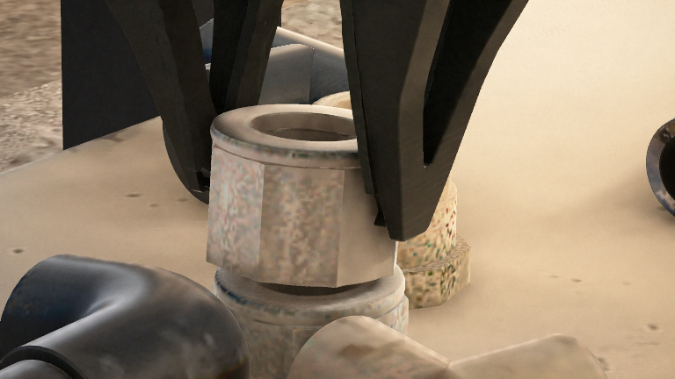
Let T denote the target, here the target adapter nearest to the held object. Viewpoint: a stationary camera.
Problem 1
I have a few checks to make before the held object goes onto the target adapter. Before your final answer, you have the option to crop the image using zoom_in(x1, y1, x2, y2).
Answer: zoom_in(90, 9, 460, 379)
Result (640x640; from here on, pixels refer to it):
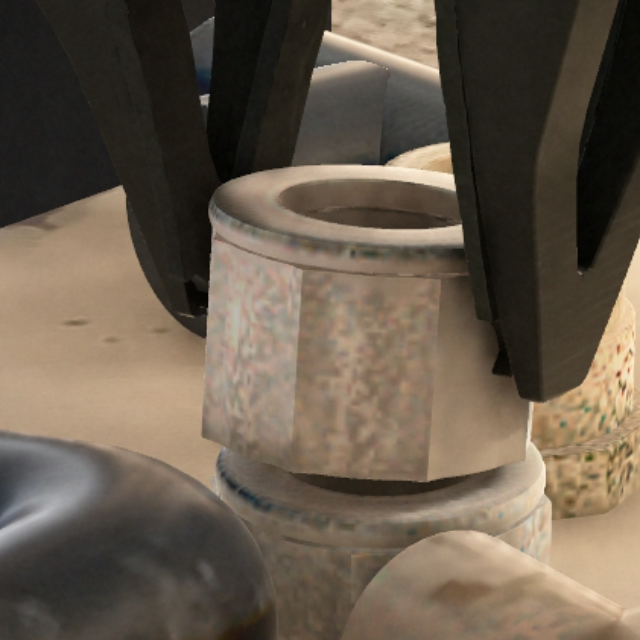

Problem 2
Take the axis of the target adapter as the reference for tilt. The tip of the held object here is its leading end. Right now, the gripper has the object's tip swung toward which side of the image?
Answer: Left

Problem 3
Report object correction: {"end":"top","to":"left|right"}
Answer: {"end":"top","to":"left"}

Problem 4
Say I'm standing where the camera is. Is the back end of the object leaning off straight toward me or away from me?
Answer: Away

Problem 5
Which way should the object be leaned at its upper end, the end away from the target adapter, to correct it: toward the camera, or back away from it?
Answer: Toward the camera
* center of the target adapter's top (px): [380, 457]
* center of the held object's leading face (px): [366, 431]
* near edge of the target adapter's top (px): [379, 521]
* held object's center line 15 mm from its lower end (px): [374, 304]
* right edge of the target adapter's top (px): [546, 459]
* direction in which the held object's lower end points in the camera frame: [-0.07, 0.96, 0.26]
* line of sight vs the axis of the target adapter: 68°
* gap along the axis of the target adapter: 3.0 mm
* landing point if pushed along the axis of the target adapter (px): [365, 455]
